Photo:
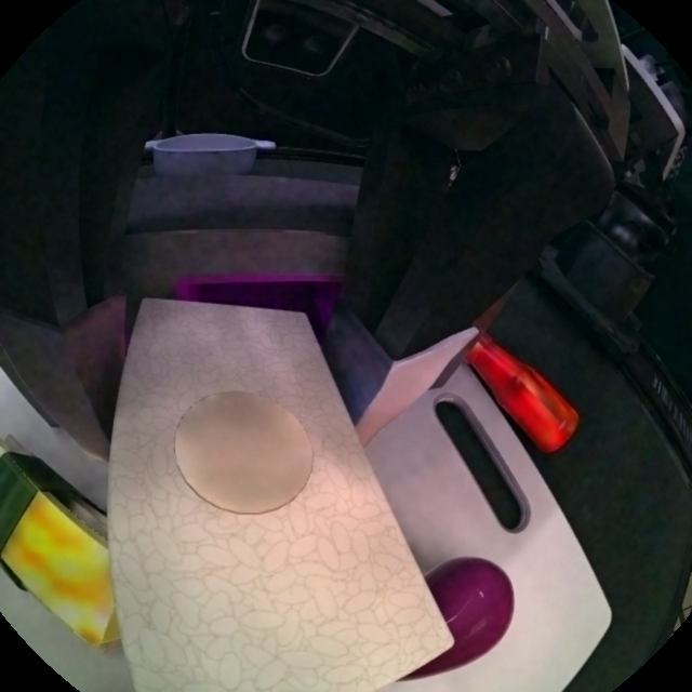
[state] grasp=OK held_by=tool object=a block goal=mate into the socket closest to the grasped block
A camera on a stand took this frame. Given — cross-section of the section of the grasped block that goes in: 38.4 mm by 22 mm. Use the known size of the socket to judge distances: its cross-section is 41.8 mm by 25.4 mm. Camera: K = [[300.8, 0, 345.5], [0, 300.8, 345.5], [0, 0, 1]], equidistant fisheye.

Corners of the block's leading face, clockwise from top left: (142, 295), (307, 311), (284, 374), (146, 369)
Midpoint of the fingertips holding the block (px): (225, 448)
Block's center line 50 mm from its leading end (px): (257, 564)
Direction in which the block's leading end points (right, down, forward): [-0.34, -0.66, 0.67]
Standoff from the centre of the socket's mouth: 9.4 mm
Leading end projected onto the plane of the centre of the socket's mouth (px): (220, 314)
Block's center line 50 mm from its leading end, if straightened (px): (254, 567)
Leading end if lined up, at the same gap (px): (272, 344)
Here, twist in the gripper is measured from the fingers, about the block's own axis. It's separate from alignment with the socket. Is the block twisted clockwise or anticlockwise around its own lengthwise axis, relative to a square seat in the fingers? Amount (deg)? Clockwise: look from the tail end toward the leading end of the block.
Clockwise, 1°
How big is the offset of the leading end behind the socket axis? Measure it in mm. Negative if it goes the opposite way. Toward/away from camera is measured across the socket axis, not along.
-3.8
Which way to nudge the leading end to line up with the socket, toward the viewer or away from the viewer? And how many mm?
Away, 3.8 mm
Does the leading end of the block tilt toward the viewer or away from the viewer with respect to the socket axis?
Away
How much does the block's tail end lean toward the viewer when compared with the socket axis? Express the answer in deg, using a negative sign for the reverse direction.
6
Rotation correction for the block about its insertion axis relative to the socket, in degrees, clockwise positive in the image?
-10
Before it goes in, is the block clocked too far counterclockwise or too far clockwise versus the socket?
clockwise
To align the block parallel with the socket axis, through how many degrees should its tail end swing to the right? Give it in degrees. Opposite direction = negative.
-1
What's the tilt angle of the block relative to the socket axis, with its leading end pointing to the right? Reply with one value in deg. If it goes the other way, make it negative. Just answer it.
-1
